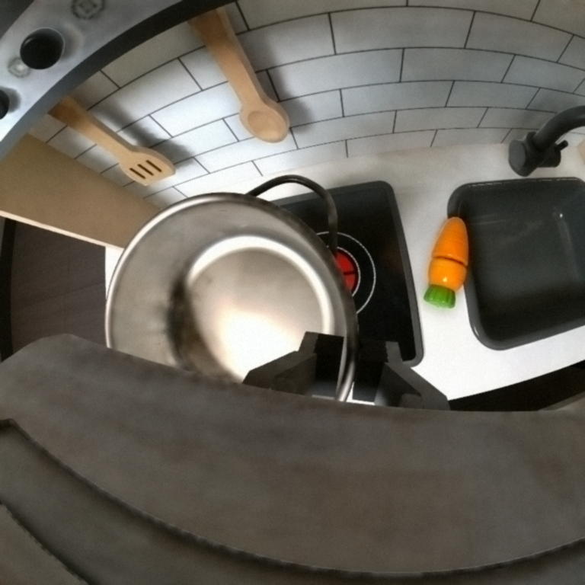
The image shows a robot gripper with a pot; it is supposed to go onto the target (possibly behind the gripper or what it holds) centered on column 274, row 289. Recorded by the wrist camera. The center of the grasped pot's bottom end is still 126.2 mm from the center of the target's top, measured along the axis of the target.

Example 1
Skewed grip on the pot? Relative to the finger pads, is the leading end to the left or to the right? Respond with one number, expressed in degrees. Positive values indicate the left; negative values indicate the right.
0
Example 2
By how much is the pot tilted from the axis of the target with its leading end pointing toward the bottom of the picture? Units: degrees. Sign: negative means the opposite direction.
-5
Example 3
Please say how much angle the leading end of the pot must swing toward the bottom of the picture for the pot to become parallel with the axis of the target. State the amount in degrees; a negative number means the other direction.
5
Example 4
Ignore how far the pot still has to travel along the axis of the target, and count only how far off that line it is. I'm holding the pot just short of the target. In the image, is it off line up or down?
down
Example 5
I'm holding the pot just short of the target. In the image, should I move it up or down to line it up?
up
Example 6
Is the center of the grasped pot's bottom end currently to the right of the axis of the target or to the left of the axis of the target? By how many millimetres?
Right, 20.8 mm
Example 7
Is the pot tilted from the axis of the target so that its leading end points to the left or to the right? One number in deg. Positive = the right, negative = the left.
-1
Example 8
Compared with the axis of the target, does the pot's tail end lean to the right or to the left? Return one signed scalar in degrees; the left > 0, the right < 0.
-1
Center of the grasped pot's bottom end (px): (247, 325)
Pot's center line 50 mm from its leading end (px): (206, 339)
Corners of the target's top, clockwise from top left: (165, 235), (385, 186), (417, 359), (178, 381)
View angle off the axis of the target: 17°
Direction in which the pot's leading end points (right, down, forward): [0.19, -0.01, 0.98]
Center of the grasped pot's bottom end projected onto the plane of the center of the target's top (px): (294, 322)
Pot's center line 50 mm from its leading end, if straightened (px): (203, 327)
